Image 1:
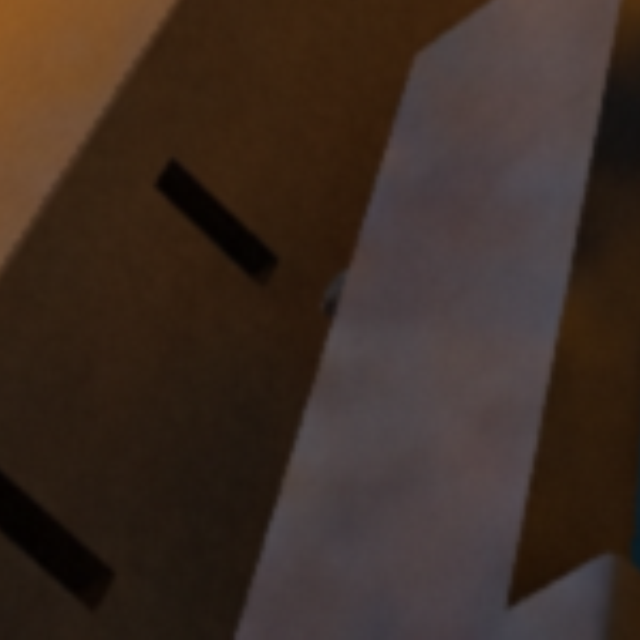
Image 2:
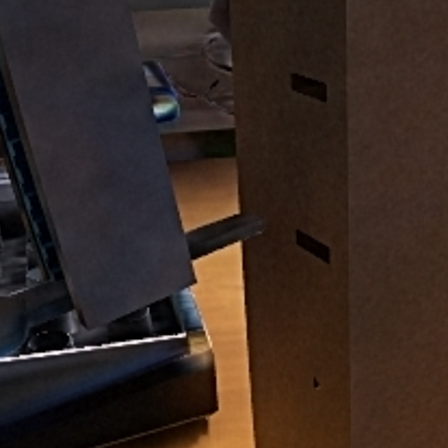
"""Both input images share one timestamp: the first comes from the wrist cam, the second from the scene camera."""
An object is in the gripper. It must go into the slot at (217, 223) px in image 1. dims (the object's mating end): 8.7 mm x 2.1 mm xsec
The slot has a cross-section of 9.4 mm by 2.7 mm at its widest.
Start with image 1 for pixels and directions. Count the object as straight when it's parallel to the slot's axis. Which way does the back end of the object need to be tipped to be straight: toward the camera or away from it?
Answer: The back end needs to be tipped toward the camera.

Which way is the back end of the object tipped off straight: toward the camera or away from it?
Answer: The back end is tipped away from the camera.

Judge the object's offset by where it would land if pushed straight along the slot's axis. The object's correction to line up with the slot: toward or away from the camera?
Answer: Toward

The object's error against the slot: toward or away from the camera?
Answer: Away

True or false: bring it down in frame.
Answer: False

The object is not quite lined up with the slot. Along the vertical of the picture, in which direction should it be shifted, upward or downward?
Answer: Upward

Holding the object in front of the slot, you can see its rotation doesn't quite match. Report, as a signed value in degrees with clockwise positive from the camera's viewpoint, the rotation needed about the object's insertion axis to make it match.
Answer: +5 degrees

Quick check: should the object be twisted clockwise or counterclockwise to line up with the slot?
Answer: clockwise
